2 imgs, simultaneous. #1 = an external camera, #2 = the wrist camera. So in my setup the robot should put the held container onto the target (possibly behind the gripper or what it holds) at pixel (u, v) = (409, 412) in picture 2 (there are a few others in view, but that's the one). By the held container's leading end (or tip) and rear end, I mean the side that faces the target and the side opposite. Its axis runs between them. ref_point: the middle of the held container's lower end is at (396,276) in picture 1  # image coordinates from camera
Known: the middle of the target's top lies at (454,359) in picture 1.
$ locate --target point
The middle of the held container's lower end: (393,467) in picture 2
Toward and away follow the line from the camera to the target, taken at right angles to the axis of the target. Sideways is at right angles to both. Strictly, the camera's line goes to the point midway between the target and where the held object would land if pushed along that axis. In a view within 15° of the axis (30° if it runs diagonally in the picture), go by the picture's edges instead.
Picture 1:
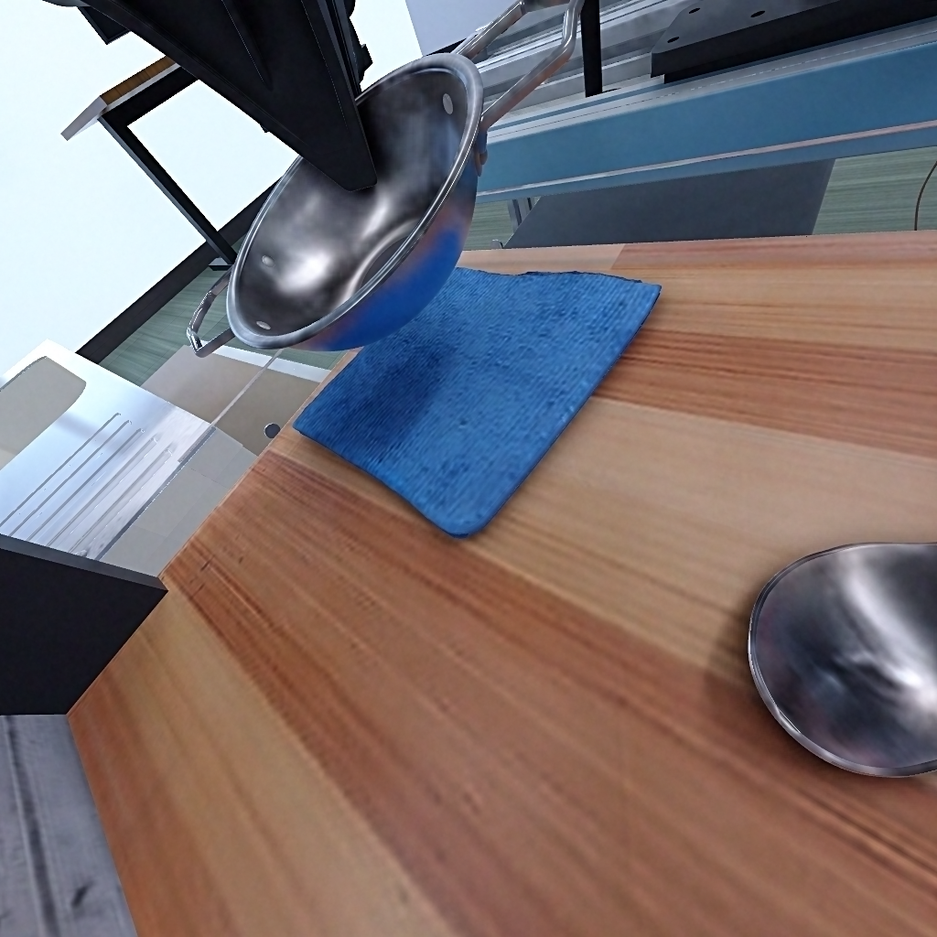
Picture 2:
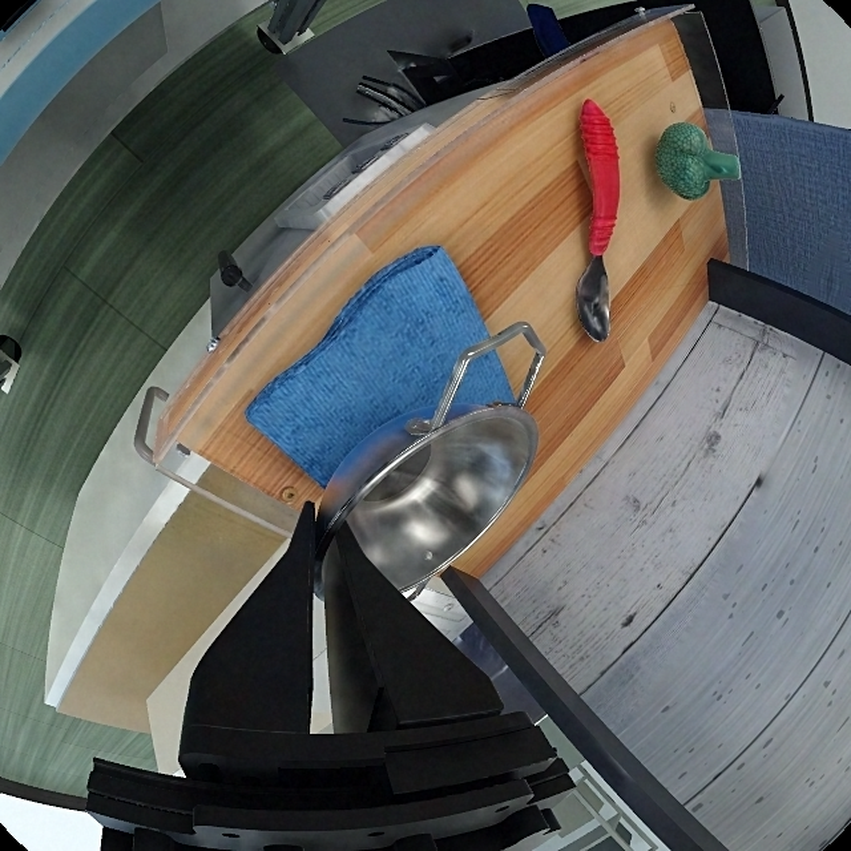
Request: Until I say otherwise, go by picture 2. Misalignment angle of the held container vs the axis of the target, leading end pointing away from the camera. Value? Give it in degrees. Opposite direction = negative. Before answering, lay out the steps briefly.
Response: If it were straight, the held container would be seen about 43° from end-on
It's seen about 57° from end-on
Its rear end leans 57 - 43 = 14° away from the camera, so its leading end points towards the camera
Final answer: -14
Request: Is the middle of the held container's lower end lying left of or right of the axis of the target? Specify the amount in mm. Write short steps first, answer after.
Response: Leading end at (393,467), target at (409,412)
Gap along the axis ≈ 27.1 mm
Pushed straight on, it lands at (366,434)
Its miss has a component of 46.2 px left
Scale that way ≈ 2.27 px/mm
Offset = 46.2 / 2.27 = 20.4 mm
Final answer: Left, 20.4 mm
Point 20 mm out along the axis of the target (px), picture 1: (432,314)
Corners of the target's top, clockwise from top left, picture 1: (444,260), (665,278), (473,550), (288,423)
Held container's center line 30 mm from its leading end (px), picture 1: (329,198)
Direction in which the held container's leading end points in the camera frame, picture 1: [0.48, 0.31, 0.82]
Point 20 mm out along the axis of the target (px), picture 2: (431,433)
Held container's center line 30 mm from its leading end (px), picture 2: (439,524)
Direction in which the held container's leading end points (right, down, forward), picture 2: [-0.57, -0.60, 0.56]
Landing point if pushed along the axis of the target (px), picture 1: (429,337)
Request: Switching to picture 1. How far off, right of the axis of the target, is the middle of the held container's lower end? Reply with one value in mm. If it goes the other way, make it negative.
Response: -5.0
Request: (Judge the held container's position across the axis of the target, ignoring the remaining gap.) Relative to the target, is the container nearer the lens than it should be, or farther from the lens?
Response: Farther
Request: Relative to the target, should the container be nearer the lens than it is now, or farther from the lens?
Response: Nearer
